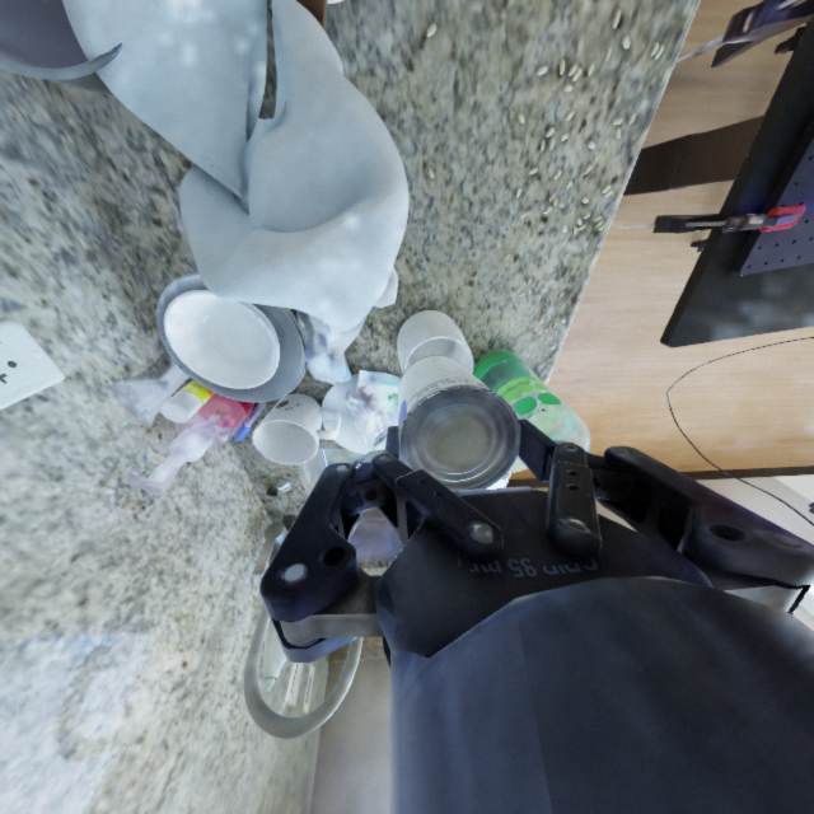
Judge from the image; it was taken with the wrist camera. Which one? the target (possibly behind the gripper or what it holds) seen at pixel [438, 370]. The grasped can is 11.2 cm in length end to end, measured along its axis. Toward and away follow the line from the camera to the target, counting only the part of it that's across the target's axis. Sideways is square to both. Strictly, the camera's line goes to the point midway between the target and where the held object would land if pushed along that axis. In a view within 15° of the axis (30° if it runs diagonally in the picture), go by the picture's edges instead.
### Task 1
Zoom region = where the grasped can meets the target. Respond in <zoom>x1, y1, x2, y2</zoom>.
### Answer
<zoom>290, 210, 620, 540</zoom>
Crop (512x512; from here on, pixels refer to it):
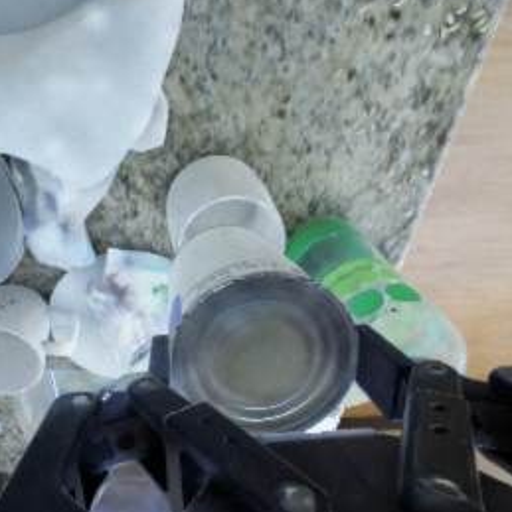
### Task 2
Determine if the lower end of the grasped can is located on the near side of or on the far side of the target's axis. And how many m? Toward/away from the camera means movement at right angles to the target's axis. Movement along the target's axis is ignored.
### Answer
Near side, 0.0136 m
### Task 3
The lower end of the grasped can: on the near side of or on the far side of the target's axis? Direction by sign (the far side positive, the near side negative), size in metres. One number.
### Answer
-0.0136
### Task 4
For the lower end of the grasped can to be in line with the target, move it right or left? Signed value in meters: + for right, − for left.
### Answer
0.0115
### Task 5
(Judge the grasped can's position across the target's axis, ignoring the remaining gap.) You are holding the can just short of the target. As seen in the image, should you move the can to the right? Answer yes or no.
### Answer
Yes
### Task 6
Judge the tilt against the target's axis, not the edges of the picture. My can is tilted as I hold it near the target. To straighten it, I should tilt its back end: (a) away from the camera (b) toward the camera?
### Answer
a
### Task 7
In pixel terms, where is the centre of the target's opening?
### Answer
x=230, y=248
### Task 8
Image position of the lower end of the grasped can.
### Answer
x=225, y=282
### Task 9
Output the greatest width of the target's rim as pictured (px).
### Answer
104 px
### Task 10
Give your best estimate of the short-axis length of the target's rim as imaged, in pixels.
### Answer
89 px
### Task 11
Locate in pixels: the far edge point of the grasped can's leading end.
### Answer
x=243, y=330
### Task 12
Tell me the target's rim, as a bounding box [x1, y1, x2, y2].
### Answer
[179, 199, 281, 290]
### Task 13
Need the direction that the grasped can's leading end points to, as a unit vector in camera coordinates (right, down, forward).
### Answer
[-0.03, -0.35, 0.94]
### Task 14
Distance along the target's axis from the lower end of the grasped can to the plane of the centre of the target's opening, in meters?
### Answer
Unclear at this size: roughly 0.0480 to 0.0810 m. A closer look would help.
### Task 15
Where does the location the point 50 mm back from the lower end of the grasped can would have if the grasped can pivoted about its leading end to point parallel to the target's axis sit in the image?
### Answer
x=240, y=330
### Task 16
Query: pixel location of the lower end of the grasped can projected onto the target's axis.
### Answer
x=247, y=292
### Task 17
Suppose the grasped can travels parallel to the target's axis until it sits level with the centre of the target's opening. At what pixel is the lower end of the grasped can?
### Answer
x=212, y=238
